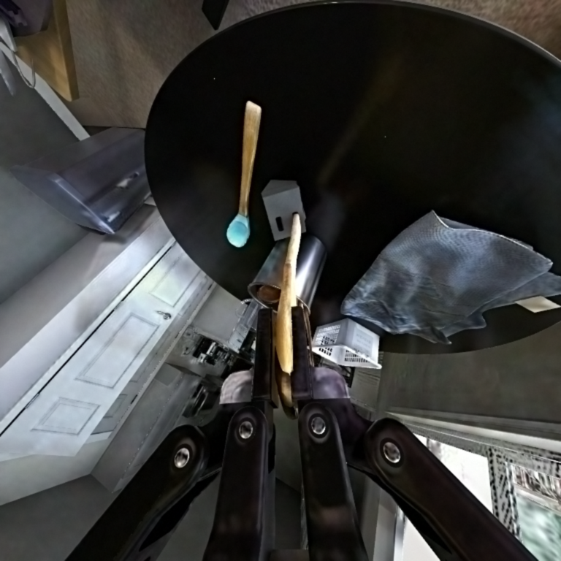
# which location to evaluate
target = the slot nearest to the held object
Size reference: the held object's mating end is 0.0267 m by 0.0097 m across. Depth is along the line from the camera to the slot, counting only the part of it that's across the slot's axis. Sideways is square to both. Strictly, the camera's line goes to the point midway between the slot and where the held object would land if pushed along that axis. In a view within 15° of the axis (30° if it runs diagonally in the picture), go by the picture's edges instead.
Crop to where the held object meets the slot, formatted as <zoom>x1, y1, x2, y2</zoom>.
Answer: <zoom>250, 190, 350, 290</zoom>
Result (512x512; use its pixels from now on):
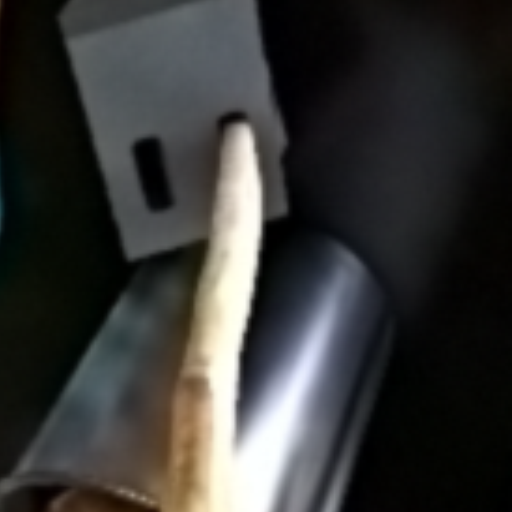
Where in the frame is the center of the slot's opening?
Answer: (238, 150)
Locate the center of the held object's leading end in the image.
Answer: (242, 160)
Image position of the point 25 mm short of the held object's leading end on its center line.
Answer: (240, 179)
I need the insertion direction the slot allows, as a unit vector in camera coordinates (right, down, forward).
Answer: [-0.15, -0.61, 0.78]
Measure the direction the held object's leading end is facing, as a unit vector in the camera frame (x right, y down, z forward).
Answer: [0.10, -0.51, 0.85]
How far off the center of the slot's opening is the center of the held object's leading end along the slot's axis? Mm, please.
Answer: Can't tell exactly at this size: roughly 0 to 35 mm. A closer look would help.
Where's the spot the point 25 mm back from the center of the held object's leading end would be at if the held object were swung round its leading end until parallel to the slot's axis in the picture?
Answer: (260, 188)
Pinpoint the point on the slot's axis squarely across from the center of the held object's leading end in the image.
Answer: (243, 159)
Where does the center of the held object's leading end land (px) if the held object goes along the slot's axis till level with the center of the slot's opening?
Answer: (237, 151)
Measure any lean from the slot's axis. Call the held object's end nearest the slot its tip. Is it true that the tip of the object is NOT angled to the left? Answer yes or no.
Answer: yes
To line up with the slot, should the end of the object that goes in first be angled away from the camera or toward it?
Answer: toward
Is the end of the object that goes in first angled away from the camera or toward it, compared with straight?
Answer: away
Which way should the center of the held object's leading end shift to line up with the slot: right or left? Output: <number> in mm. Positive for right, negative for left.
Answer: 1
